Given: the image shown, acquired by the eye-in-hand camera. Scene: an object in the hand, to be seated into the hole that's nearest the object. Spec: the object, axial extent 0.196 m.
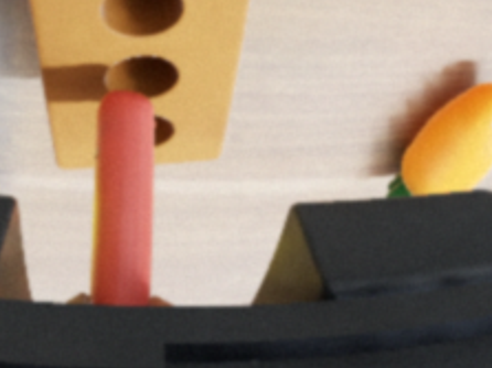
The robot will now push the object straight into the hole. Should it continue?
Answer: No. Tilt the object's tail end 9 deg to the right, pivoting on its leading end. Move the object 5 mm to the right. Then guide it straight in.
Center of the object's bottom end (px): [125, 97]
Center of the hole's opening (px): [141, 78]
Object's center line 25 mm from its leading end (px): [116, 179]
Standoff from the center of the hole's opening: 6 mm
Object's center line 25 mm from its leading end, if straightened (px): [132, 179]
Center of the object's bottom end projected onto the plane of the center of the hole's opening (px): [124, 80]
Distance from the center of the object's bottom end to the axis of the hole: 5 mm
